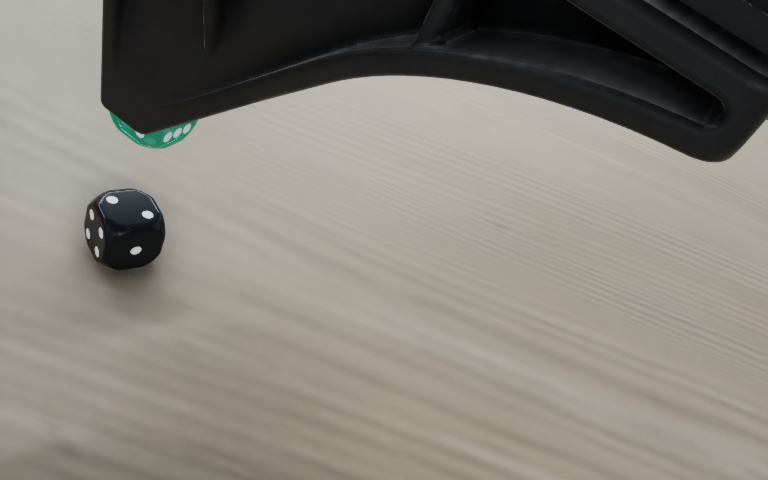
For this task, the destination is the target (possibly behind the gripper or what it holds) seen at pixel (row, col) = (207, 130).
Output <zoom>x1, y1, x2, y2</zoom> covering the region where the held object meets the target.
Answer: <zoom>40, 90, 240, 290</zoom>
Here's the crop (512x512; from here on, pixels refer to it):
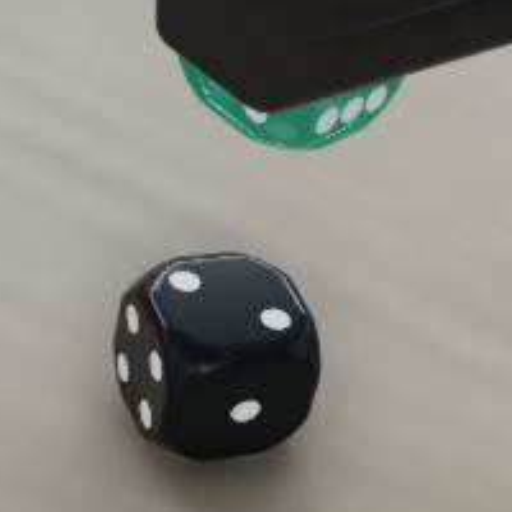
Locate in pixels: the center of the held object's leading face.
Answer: (281, 100)
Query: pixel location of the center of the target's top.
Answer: (230, 299)
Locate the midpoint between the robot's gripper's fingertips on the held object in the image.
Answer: (296, 45)
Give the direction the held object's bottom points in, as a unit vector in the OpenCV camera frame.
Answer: [-0.38, 0.69, 0.61]
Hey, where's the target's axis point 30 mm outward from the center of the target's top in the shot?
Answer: (296, 20)
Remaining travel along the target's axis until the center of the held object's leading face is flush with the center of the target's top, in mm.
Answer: 17 mm
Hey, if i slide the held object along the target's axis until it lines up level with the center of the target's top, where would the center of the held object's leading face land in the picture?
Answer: (245, 251)
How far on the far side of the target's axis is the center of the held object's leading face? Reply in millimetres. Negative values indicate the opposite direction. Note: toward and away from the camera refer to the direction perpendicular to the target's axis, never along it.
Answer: 7
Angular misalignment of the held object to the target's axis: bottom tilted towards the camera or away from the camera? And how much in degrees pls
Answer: 1° away
